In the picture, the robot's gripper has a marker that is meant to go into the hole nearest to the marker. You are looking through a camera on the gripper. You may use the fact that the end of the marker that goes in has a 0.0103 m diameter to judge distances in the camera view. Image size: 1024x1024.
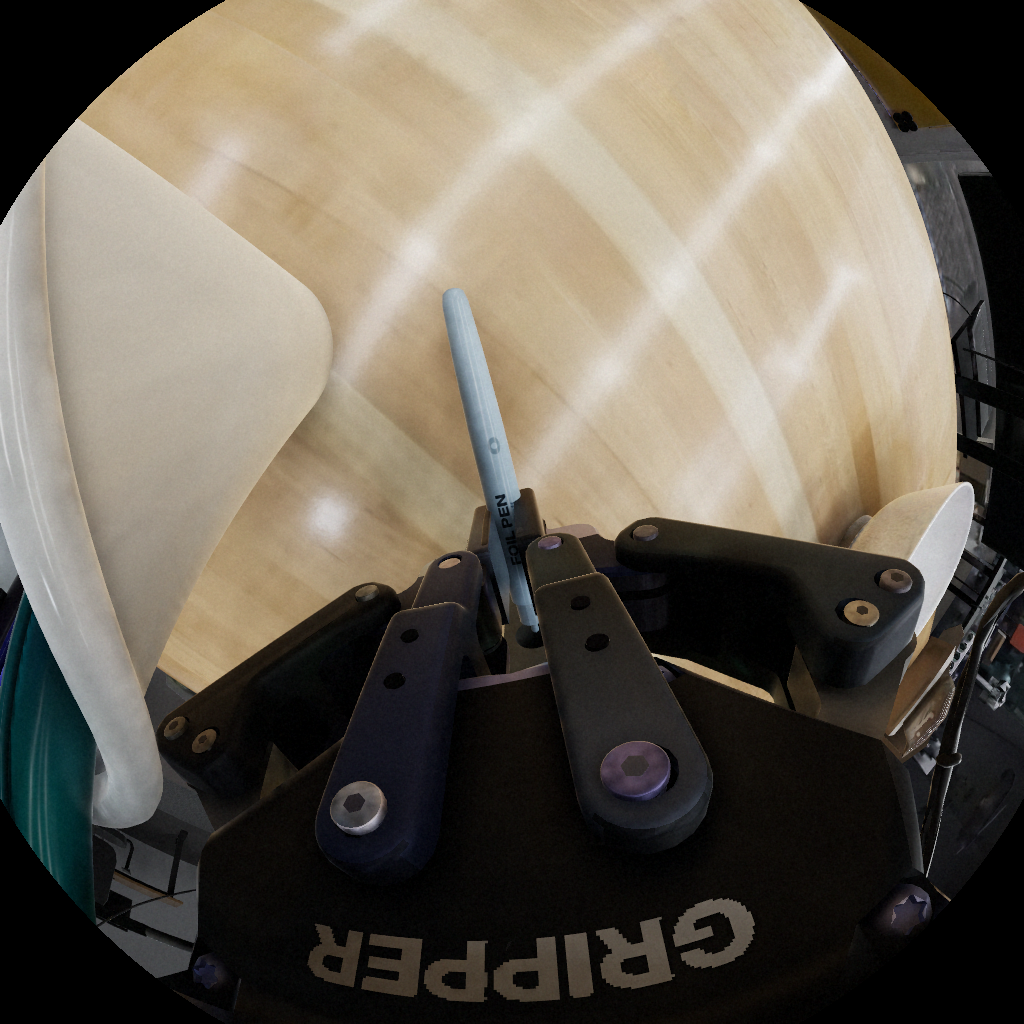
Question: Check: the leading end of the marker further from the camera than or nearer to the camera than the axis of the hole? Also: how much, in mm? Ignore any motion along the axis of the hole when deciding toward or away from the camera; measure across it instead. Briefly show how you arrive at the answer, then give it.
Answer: Leading end at (535, 631), hole at (535, 633)
Gap along the axis ≈ 4.4 mm
Pushed straight in, it lands at (538, 640)
Its miss has a component of 7.1 px nearer to the camera
Scale that way ≈ 1.98 px/mm
Offset = 7.1 / 1.98 = 3.6 mm
Answer: Nearer, 3.6 mm
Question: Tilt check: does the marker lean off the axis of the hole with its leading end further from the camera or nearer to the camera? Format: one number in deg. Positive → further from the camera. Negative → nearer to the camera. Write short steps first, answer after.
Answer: If it were straight, the marker would be seen about 45° from end-on
It's seen about 54° from end-on
Its tail end leans 54 - 45 = 9° further from the camera, so its leading end points nearer to the camera
Answer: -9
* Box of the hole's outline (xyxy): [515, 619, 554, 648]
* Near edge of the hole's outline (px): (538, 647)
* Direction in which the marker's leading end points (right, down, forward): [0.22, 0.92, 0.33]
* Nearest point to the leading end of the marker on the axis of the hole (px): (532, 625)
